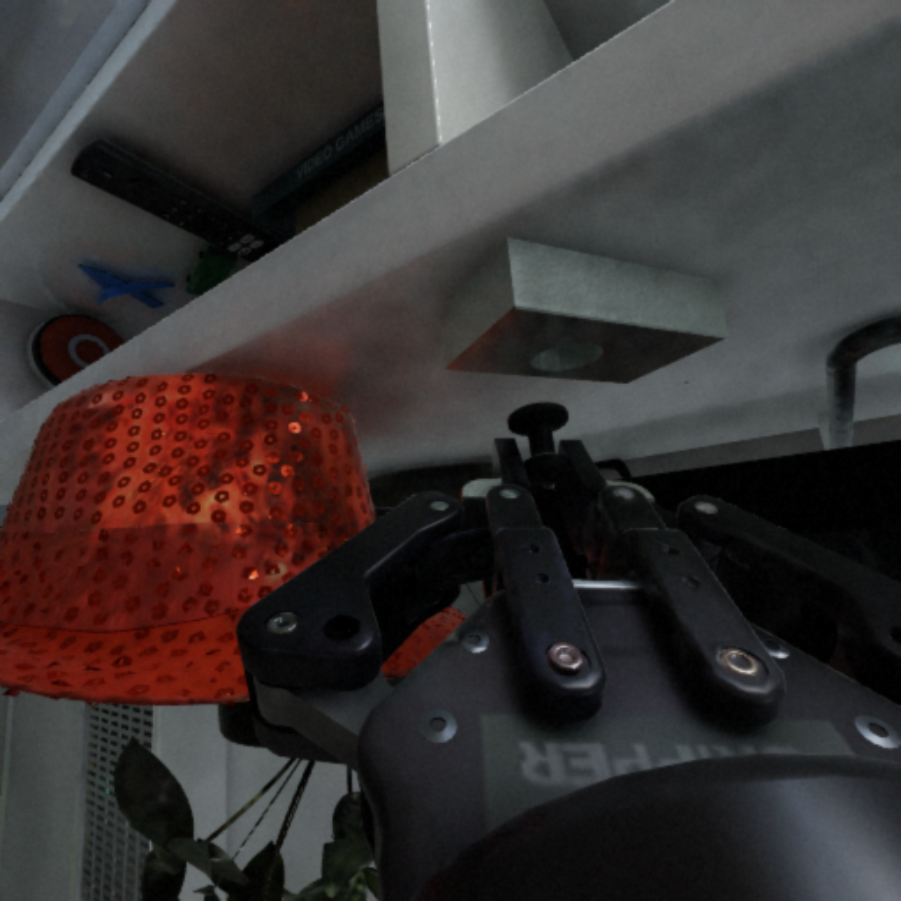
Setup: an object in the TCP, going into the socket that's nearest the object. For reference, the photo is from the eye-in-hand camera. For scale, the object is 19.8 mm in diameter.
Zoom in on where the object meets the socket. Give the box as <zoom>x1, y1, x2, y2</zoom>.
<zoom>410, 300, 640, 530</zoom>
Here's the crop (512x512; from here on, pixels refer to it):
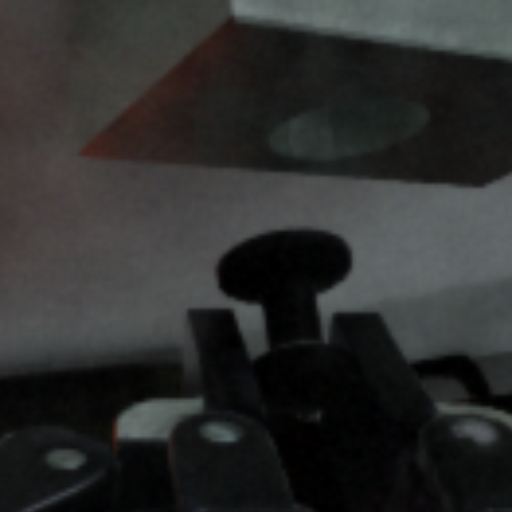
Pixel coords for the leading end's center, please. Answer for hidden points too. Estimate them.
(282, 258)
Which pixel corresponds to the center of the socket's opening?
(348, 130)
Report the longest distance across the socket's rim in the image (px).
163
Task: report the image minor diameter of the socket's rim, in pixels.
54
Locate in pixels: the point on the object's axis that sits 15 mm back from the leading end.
(297, 351)
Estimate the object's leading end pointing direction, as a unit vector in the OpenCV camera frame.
[-0.08, -0.92, 0.39]
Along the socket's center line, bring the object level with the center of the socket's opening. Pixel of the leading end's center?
(268, 146)
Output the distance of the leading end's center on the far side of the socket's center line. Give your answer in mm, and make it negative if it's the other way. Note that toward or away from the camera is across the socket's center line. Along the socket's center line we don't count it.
1.3
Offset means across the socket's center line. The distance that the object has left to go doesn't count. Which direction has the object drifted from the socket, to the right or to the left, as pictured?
It has drifted to the left.
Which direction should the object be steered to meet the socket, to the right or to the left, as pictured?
It should be steered to the right.
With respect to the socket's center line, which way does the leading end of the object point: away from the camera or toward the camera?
away
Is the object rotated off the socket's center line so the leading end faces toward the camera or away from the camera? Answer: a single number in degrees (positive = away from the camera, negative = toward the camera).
12
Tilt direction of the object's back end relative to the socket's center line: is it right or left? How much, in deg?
2 degrees right
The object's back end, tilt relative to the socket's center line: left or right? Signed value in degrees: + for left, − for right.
-2
